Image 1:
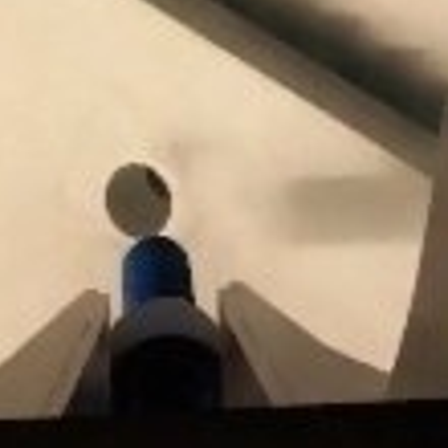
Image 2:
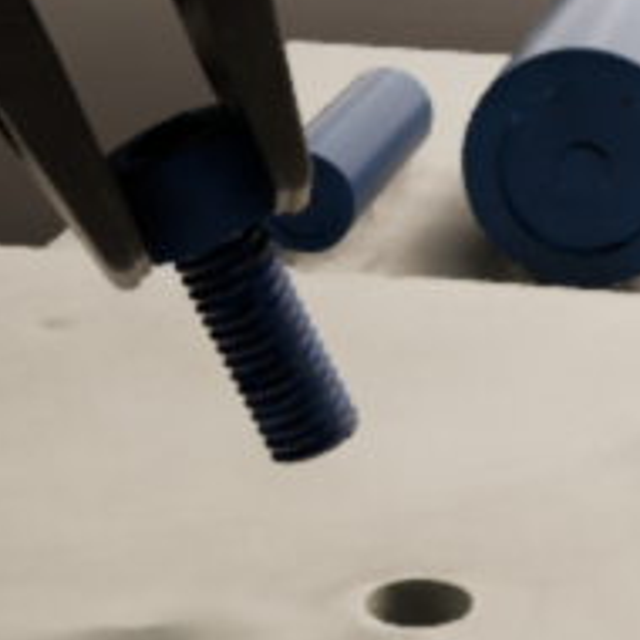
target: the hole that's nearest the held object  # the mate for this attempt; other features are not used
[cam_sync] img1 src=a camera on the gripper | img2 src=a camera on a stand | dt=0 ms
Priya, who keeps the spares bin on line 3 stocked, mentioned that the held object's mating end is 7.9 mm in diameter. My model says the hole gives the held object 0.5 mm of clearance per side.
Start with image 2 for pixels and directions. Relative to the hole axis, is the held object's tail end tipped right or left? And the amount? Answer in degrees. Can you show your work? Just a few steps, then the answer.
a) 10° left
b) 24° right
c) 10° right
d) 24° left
Leading end at [317, 439]
20 mm back along its center line: [209, 226]
If it were straight, that would be at [316, 203]
The difference has a component of 106.4 px left
At about 12.94 px/mm, that's 106.4 / 12.94 = 8.2 mm
Its tail end leans asin(8.2 / 20) = 24° that way, so its leading end points right
Final answer: d
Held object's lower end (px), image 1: [155, 268]
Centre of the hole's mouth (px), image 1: [138, 201]
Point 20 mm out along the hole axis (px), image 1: [71, 256]
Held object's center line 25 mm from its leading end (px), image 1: [166, 384]
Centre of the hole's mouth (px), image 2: [418, 601]
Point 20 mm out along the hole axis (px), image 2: [420, 376]
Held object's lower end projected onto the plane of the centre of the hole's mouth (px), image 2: [318, 601]
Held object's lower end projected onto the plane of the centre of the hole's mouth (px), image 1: [198, 227]
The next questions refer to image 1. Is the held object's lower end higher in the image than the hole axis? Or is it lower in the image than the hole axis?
Lower
